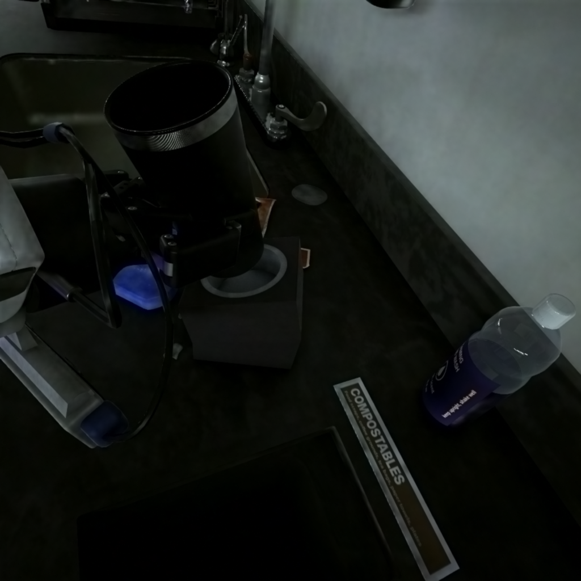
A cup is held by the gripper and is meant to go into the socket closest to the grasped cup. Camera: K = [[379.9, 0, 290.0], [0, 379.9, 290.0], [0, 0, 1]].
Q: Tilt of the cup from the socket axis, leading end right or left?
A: right
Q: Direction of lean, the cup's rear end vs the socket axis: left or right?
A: left
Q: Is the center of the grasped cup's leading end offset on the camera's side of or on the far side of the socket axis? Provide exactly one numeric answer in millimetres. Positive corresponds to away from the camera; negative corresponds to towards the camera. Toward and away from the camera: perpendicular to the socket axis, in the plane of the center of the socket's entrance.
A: 16
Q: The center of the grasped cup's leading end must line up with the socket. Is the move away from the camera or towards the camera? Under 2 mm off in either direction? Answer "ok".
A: towards
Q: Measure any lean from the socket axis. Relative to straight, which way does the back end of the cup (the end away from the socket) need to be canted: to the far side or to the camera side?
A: Far side
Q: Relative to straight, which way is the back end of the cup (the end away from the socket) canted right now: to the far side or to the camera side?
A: Camera side
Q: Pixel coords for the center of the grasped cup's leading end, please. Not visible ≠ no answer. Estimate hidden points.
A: (230, 251)
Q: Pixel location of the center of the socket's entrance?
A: (243, 268)
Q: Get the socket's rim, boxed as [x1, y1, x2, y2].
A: [206, 246, 280, 293]
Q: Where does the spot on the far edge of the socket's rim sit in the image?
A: (238, 247)
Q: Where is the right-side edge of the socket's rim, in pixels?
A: (279, 259)
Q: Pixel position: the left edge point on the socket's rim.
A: (206, 276)
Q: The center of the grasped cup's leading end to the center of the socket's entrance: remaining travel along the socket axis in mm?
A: 12 mm
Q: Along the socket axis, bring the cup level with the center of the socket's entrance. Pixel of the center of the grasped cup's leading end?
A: (233, 261)
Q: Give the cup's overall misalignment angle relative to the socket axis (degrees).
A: 15 degrees
